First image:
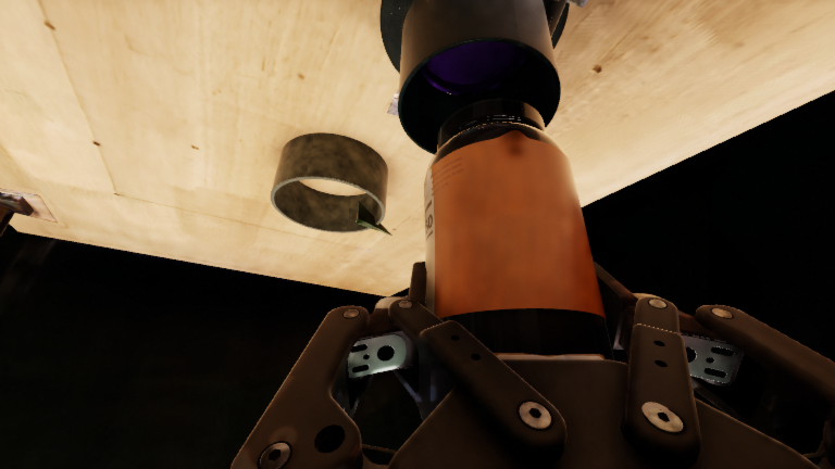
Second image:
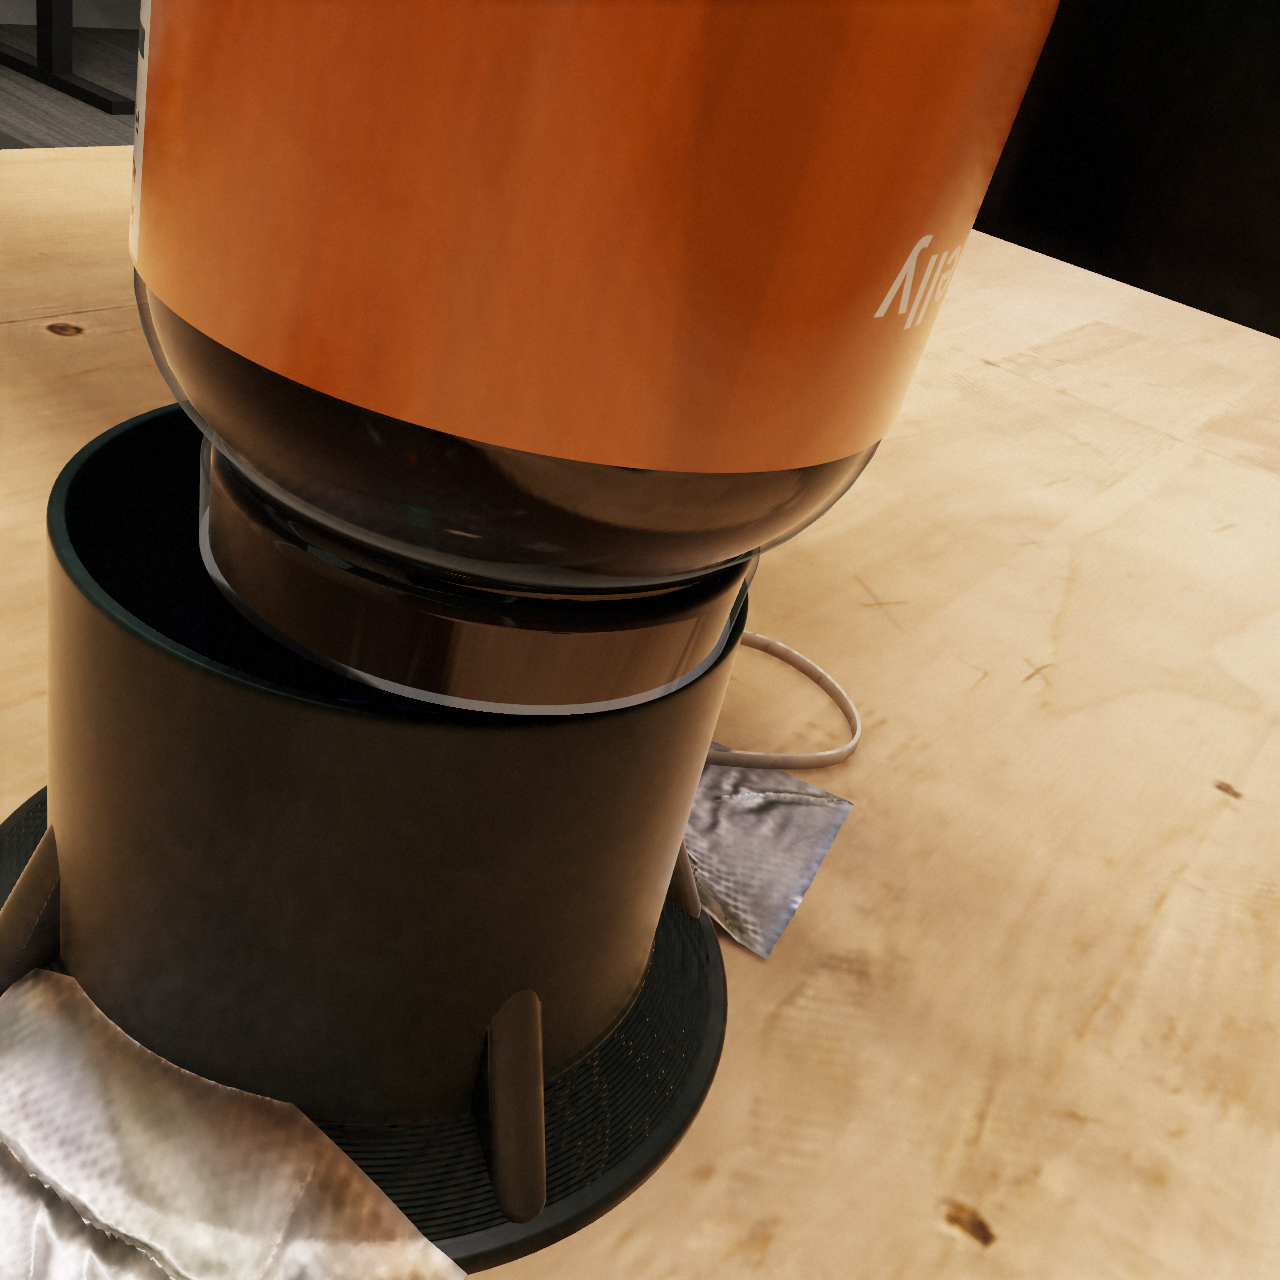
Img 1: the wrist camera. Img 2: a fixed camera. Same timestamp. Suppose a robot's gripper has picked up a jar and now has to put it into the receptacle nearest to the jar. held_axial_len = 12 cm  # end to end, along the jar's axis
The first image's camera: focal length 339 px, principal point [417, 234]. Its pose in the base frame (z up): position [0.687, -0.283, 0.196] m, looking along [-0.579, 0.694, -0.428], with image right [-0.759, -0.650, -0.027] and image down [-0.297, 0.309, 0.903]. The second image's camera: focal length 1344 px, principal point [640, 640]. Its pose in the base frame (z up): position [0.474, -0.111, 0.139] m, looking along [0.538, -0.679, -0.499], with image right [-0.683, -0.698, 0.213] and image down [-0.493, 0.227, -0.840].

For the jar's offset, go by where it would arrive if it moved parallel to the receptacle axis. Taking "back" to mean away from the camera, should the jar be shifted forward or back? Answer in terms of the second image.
back
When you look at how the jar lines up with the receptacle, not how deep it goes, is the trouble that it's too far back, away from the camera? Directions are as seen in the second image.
No
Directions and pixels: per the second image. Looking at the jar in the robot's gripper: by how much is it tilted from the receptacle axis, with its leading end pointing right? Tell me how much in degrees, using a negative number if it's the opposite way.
-1
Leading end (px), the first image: [489, 139]
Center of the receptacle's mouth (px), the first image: [476, 112]
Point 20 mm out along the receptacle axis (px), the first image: [478, 143]
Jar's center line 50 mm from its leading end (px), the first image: [498, 221]
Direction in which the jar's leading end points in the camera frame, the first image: [0.01, -0.90, 0.43]
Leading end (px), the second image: [476, 559]
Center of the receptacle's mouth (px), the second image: [419, 523]
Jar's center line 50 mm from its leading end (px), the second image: [574, 65]
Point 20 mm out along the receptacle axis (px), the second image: [442, 361]
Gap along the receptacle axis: 5 mm
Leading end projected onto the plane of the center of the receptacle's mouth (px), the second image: [469, 597]
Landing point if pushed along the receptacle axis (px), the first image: [488, 132]
